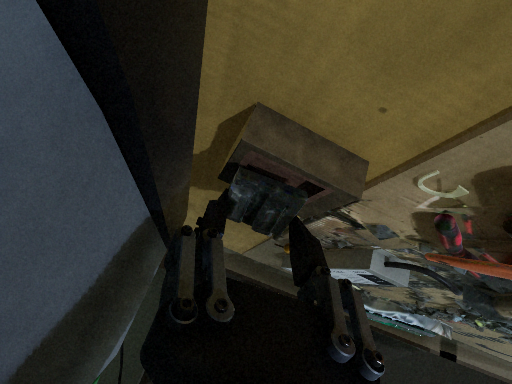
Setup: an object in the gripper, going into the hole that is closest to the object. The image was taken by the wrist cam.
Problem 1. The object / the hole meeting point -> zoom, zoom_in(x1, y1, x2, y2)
zoom_in(190, 100, 390, 300)
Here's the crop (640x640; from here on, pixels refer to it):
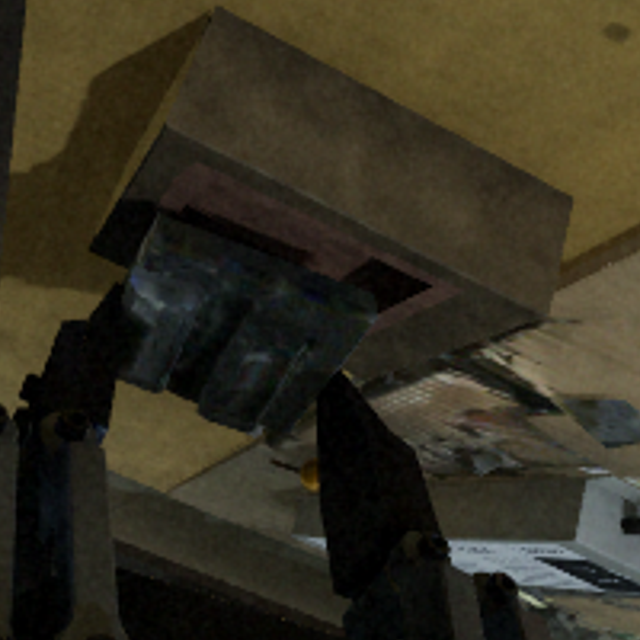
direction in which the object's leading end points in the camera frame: [0.05, -0.63, 0.78]
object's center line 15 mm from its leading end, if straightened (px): (207, 371)

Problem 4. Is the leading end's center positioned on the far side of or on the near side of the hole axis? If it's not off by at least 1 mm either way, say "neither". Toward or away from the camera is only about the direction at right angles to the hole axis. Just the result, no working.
far side
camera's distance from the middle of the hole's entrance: 20.6 cm

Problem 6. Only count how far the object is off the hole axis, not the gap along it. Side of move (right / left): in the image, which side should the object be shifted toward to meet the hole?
Right

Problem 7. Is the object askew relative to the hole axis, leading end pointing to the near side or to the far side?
far side
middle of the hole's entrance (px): (284, 263)
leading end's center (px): (228, 314)
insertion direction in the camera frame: [0.33, -0.87, 0.37]

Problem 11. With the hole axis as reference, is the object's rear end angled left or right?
right

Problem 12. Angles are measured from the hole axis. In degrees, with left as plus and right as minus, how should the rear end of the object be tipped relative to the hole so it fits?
+11.4°
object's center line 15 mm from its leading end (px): (225, 357)
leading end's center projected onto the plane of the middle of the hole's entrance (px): (246, 264)
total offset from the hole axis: 11 mm
